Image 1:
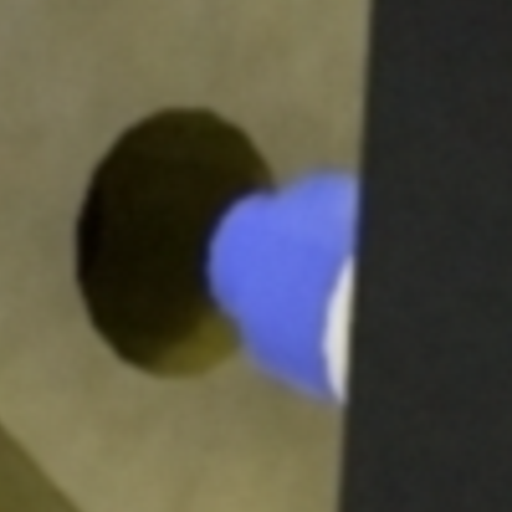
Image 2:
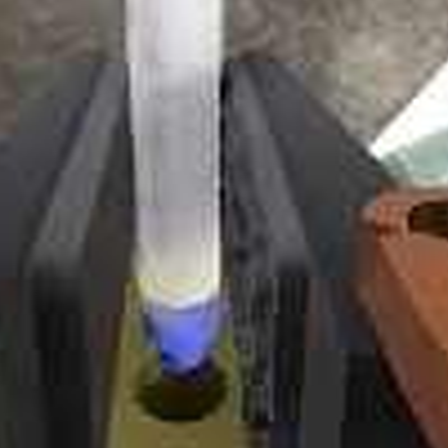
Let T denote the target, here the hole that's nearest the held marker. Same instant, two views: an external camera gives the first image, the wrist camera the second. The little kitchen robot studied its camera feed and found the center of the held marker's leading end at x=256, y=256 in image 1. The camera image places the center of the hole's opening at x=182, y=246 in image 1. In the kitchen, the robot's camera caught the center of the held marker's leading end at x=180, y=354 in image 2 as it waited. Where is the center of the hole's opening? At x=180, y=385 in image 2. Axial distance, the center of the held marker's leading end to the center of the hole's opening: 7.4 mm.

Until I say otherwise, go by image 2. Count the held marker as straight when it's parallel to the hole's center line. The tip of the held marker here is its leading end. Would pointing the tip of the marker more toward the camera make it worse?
Yes
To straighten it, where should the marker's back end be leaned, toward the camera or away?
It should be leaned toward the camera.
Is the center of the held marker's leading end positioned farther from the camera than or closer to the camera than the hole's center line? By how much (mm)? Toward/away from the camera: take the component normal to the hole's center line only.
0.0 mm
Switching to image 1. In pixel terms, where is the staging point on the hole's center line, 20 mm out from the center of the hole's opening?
x=397, y=280
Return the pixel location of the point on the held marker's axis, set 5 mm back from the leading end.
x=311, y=279
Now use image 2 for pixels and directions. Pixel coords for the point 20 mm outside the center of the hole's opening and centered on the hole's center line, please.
x=180, y=294
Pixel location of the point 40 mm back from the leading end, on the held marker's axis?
x=175, y=104
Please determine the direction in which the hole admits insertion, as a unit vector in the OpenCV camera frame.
[0.02, 0.76, 0.64]
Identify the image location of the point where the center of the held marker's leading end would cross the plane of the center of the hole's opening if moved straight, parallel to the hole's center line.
x=180, y=386
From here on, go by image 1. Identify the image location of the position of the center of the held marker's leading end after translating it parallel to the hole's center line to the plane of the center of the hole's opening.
x=182, y=245
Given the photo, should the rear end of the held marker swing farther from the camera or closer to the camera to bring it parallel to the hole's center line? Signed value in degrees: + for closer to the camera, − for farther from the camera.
3
